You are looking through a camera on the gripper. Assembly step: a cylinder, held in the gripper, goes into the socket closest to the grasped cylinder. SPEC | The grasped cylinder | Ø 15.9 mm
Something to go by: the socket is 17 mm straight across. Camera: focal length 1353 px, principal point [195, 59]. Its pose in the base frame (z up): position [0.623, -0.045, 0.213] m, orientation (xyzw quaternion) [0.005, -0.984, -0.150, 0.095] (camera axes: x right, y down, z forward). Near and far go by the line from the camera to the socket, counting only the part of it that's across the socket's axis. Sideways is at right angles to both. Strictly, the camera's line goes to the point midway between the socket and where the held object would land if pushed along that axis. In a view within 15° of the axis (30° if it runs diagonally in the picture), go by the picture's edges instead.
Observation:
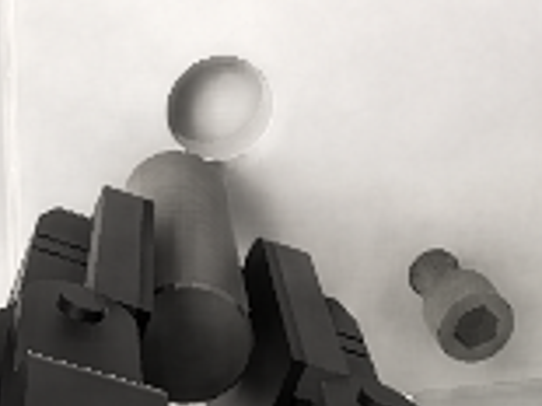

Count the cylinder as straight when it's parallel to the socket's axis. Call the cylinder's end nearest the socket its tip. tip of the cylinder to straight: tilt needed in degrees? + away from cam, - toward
-6°
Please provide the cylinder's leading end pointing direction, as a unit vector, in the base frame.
[-0.14, 0.05, -0.99]
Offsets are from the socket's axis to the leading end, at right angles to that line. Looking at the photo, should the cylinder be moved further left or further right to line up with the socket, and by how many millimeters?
Further right, 12.8 mm
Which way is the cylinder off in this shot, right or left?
It's off to the left.
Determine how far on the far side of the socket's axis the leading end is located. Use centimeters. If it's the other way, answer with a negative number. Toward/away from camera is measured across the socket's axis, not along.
0.58
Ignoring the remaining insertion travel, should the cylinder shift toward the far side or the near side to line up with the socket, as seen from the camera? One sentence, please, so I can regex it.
It should shift toward the near side.
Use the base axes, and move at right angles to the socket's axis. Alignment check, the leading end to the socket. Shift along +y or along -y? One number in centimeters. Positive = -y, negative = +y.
1.11
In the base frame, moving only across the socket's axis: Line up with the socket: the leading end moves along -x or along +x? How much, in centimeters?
0.86 cm -x
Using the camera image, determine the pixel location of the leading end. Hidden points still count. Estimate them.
[174, 199]
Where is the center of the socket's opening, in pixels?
[220, 108]
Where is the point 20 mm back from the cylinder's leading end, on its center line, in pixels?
[178, 249]
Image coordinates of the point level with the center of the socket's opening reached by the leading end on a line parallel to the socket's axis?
[164, 175]
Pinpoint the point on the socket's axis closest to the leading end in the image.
[233, 129]
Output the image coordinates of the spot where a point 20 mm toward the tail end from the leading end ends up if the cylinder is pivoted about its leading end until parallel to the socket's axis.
[199, 255]
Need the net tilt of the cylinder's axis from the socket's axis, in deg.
9
